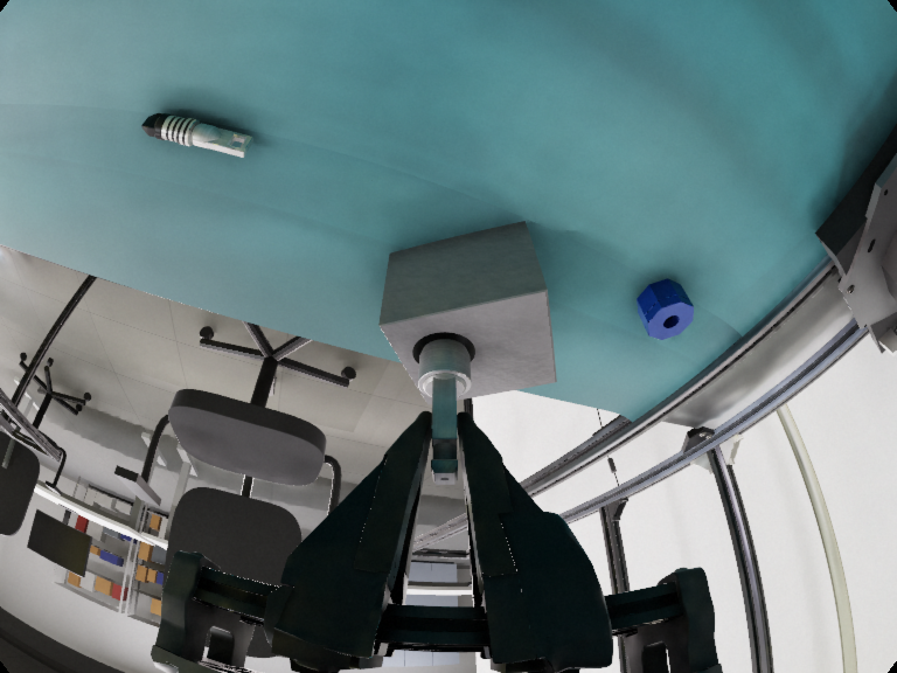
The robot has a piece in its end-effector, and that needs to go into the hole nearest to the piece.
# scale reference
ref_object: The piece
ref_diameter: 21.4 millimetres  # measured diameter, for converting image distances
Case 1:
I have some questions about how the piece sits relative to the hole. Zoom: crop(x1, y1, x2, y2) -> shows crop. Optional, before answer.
crop(360, 280, 580, 500)
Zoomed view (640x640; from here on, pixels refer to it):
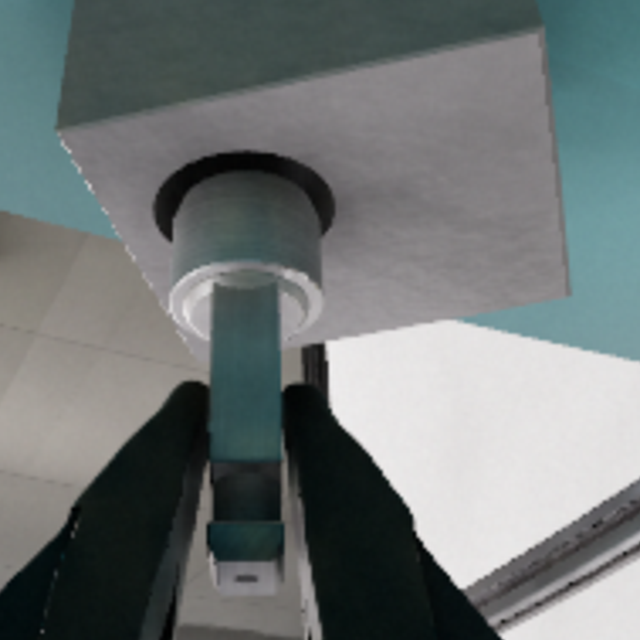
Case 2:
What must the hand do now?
It's lined up and straight, so slide it straight in.
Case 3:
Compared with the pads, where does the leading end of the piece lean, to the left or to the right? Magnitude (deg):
left, 1.4 deg
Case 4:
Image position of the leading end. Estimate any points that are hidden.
(246, 212)
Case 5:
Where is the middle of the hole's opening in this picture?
(244, 212)
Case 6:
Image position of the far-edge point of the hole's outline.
(245, 266)
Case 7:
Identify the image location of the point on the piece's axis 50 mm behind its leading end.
(246, 533)
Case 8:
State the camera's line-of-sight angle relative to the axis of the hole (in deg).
51.1 deg
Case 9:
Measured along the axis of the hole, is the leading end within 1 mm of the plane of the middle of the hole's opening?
yes
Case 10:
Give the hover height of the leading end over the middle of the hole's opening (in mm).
0.3 mm
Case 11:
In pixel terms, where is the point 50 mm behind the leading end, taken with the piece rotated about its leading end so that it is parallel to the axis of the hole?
(252, 531)
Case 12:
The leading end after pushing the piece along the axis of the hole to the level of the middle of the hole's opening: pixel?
(246, 210)
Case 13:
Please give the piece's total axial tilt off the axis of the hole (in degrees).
1.1 deg
